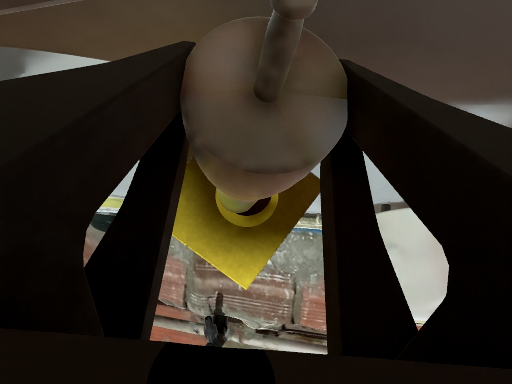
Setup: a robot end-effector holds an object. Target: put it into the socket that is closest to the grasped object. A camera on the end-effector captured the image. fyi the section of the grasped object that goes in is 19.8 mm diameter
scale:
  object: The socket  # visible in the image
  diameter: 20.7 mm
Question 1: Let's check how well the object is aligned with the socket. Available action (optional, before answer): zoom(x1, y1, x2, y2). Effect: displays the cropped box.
zoom(60, 30, 340, 310)
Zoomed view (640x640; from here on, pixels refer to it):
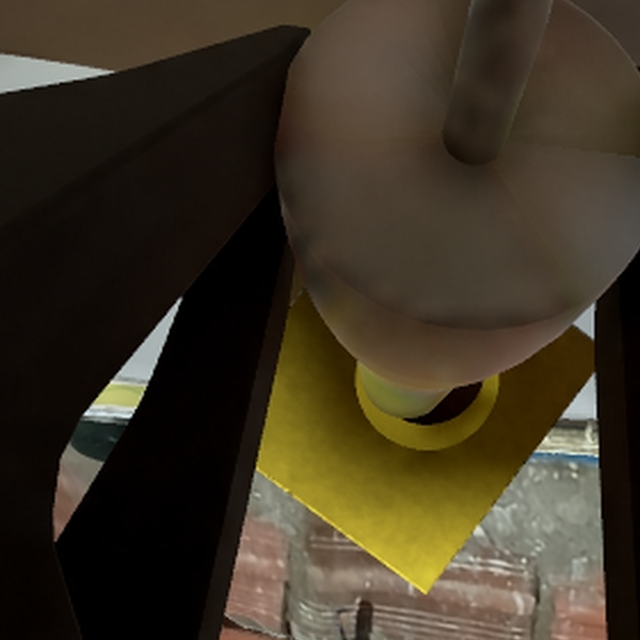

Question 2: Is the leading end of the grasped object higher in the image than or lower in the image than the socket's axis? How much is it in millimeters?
0.5 mm higher

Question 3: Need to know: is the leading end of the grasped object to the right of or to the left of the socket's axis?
left

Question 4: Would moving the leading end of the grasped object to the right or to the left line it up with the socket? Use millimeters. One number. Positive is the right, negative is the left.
3.2

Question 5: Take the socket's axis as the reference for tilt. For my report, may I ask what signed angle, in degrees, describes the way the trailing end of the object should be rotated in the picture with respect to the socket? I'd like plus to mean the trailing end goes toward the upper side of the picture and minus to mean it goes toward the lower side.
-18.7°

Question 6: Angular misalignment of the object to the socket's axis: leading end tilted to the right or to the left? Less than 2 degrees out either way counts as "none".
left

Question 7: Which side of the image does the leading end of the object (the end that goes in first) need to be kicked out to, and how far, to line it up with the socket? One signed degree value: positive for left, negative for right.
-5.3°
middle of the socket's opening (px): [427, 378]
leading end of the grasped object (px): [404, 377]
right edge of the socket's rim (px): [498, 378]
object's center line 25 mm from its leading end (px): [420, 322]
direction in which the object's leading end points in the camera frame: [-0.11, 0.26, 0.96]

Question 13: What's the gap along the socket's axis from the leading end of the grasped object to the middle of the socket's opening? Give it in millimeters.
Can't tell exactly when looking along the axis: about 0 to 10 mm. A look from the side would help.
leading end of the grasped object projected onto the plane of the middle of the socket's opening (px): [405, 375]
